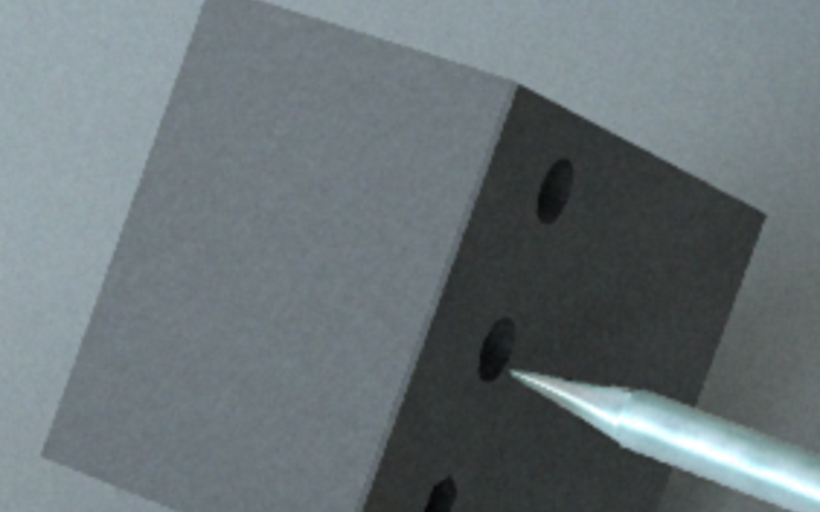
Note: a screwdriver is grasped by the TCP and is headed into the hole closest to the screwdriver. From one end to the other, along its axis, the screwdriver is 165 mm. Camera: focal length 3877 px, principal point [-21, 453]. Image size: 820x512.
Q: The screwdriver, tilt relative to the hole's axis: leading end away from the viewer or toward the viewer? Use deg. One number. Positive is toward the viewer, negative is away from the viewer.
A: -5
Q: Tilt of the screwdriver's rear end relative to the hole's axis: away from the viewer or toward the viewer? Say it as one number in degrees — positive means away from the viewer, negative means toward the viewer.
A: -5
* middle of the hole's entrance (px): [497, 349]
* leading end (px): [523, 376]
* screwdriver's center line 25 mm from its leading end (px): [748, 460]
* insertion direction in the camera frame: [-0.80, -0.32, 0.51]
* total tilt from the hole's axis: 5 degrees
